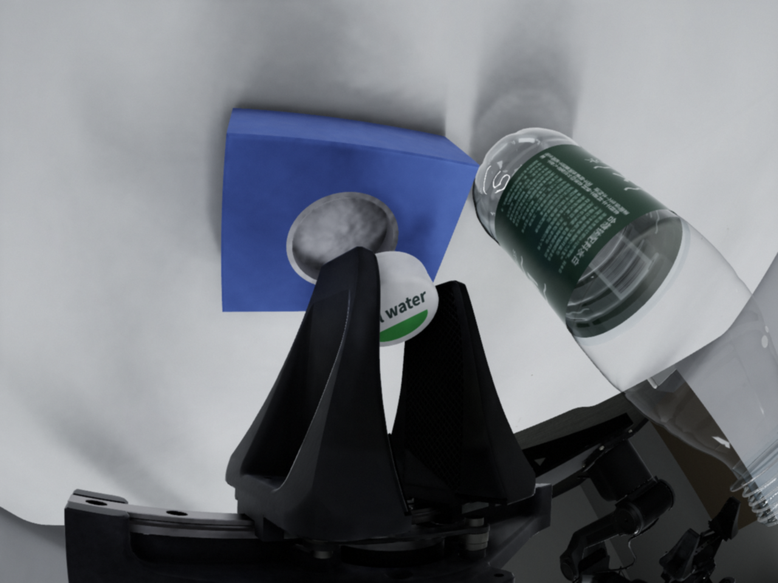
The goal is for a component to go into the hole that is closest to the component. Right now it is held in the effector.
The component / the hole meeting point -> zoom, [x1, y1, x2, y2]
[250, 110, 530, 390]
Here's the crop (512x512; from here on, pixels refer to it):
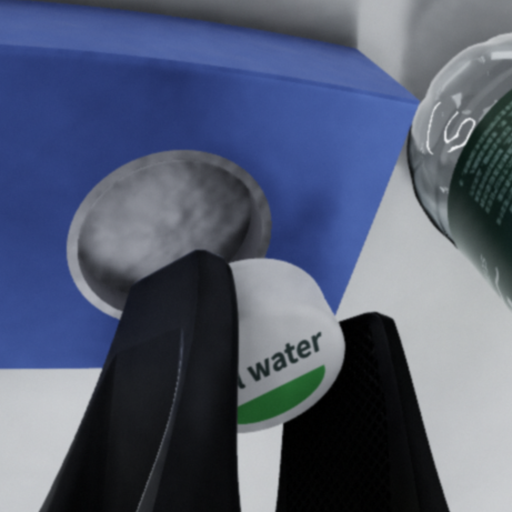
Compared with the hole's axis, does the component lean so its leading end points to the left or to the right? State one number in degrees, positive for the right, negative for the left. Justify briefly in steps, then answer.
Leading end at [242, 329]
10 mm back along its center line: [259, 367]
If it were straight, that would be at [259, 367]
The difference has a component of 0.1 px to the right
At about 5.85 px/mm, that's 0.1 / 5.85 = 0.0 mm
Its tail end leans asin(0.0 / 10) = 0° that way
Answer: 0
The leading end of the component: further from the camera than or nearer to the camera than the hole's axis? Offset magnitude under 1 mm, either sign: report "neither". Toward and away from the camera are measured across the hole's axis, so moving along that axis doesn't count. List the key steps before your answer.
Leading end at [242, 329], hole at [171, 244]
Gap along the axis ≈ 20.9 mm
Pushed straight in, it lands at [213, 262]
Its miss has a component of 32.9 px further from the camera
Scale that way ≈ 3.98 px/mm
Offset = 32.9 / 3.98 = 8.3 mm
Answer: further
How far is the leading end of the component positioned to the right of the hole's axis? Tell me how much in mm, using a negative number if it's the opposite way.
6.4
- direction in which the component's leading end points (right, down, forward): [-0.29, -0.65, 0.70]
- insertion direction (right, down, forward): [-0.29, -0.65, 0.70]
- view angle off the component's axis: 45°
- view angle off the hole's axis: 36°
